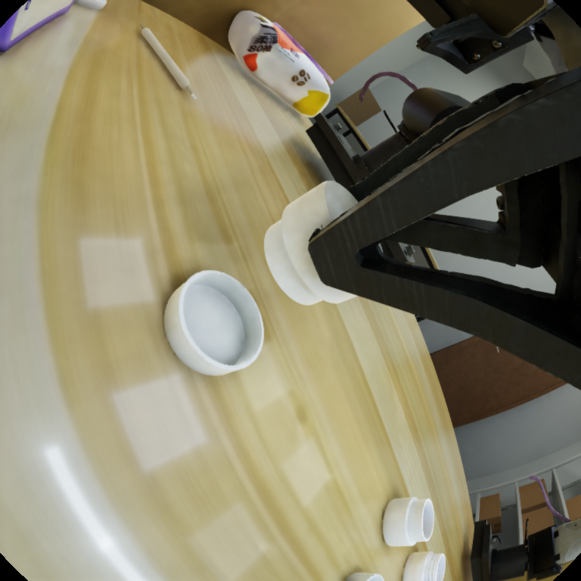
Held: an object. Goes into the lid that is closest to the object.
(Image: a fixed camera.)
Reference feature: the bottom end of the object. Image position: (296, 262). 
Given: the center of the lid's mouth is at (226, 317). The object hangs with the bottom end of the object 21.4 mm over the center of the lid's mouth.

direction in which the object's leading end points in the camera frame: [-0.74, 0.34, 0.58]
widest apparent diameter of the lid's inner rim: 98 px
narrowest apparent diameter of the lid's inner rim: 71 px
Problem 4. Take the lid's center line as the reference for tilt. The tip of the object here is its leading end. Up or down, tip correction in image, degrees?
Down 3°
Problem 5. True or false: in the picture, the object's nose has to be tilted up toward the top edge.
False
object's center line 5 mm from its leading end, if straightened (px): (308, 255)
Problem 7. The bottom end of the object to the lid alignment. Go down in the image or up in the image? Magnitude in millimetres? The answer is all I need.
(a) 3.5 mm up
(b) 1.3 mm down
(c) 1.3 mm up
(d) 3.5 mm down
d
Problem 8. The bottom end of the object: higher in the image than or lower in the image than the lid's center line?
higher
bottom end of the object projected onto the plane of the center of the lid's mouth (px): (252, 289)
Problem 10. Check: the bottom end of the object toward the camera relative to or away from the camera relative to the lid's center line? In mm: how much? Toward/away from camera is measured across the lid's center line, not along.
away, 18.6 mm
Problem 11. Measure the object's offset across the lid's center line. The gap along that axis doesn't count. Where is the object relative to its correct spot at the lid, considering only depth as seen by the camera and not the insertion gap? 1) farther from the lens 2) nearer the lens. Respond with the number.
1
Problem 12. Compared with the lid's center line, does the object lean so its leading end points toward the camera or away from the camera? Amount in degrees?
away, 4 deg
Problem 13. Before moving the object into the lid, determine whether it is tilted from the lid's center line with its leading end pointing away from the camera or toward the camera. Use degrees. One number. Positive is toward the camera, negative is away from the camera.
-4
